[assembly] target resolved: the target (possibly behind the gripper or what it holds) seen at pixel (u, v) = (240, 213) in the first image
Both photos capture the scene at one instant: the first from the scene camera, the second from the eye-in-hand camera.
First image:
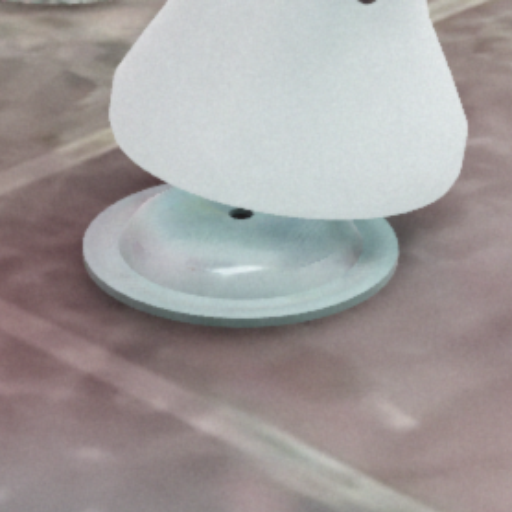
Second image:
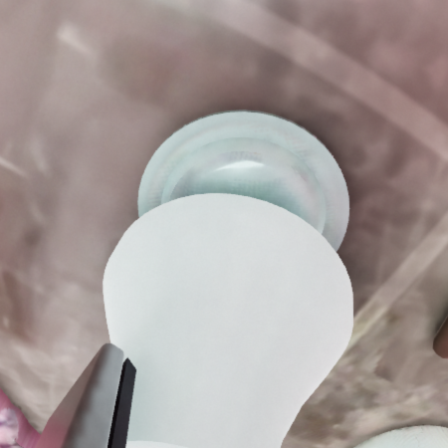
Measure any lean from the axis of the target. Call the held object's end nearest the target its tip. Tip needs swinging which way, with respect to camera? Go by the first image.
Away from the camera.
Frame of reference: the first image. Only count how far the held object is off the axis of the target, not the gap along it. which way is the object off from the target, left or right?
right
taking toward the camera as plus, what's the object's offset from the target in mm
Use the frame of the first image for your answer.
-14.9 mm
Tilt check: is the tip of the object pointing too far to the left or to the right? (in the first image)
left
